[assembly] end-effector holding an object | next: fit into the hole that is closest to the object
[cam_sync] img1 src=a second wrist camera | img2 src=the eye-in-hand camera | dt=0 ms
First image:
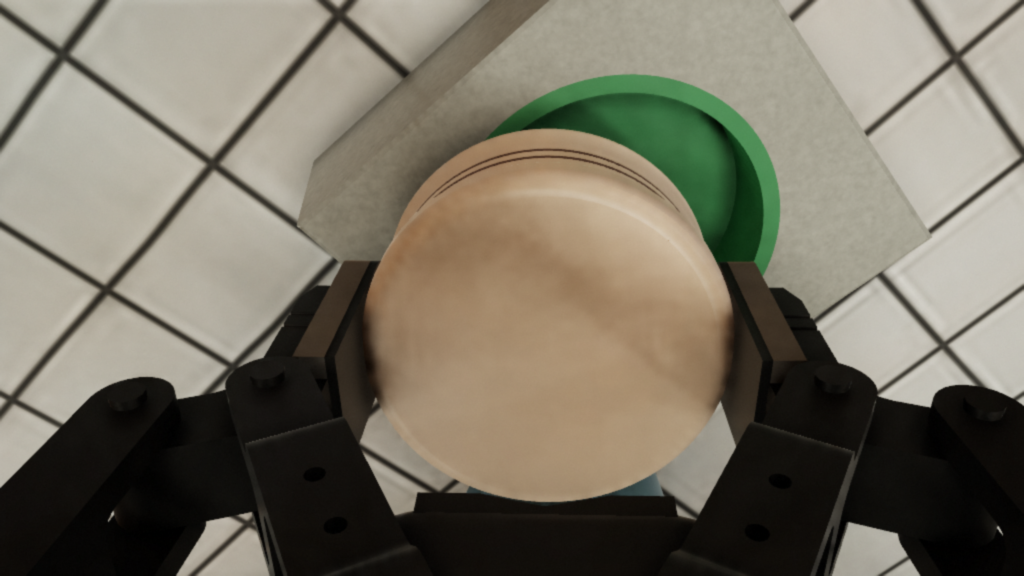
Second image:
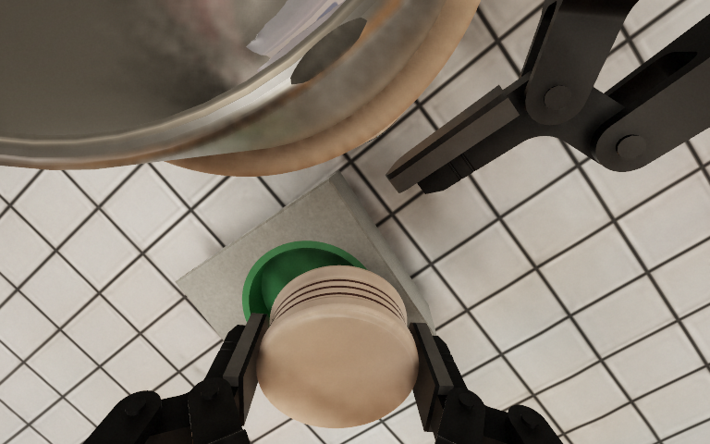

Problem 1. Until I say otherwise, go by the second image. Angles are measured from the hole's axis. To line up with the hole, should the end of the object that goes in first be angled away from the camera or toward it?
away

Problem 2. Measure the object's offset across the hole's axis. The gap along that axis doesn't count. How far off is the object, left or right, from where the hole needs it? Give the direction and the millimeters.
15.6 mm right

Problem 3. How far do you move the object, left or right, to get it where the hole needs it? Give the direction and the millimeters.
15.6 mm left

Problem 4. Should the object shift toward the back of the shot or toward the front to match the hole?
Toward the back

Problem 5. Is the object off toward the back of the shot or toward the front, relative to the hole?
Toward the front

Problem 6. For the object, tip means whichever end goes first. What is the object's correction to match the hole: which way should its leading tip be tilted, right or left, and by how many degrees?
Right, 8.9 degrees

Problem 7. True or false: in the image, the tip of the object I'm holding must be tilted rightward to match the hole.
True
